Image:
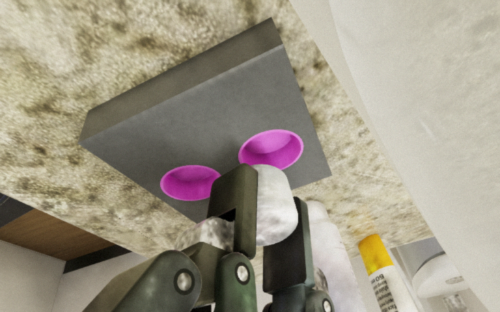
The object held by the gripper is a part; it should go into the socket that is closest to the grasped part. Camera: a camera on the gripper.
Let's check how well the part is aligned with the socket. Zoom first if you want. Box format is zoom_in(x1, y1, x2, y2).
zoom_in(120, 90, 320, 290)
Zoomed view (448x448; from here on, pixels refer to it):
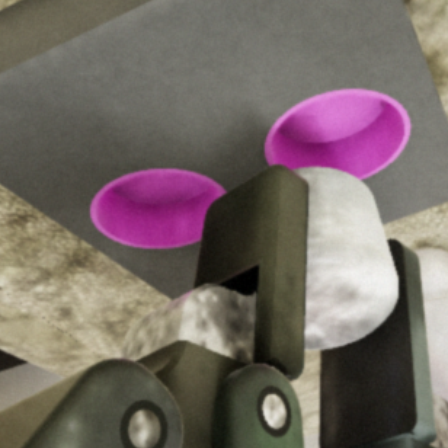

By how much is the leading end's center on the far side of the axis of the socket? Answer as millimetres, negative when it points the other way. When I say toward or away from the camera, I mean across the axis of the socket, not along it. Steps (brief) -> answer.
Leading end at [306, 219], socket at [338, 142]
Gap along the axis ≈ 20.0 mm
Pushed straight in, it lands at [292, 145]
Its miss has a component of 6.9 px towards the camera
Scale that way ≈ 2.82 px/mm
Offset = 6.9 / 2.82 = 2.4 mm
=> -2.4

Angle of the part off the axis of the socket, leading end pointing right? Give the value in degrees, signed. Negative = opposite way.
0

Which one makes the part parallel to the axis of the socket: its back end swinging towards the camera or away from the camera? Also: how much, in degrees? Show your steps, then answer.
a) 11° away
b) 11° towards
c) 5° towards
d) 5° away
Leading end at [306, 219]
20 mm back along its center line: [321, 299]
If it were straight, that would be at [324, 310]
The difference has a component of 9.1 px towards the camera
At about 2.43 px/mm, that's 9.1 / 2.43 = 3.7 mm
Its back end leans asin(3.7 / 20) = 11° that way, so its leading end points away from the camera
=> a

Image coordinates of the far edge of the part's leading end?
[318, 263]

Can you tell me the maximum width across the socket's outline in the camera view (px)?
136 px

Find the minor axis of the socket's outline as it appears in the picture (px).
86 px

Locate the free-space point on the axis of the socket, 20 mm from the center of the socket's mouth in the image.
[356, 215]

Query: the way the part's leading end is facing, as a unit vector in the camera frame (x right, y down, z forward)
[-0.11, -0.63, 0.77]
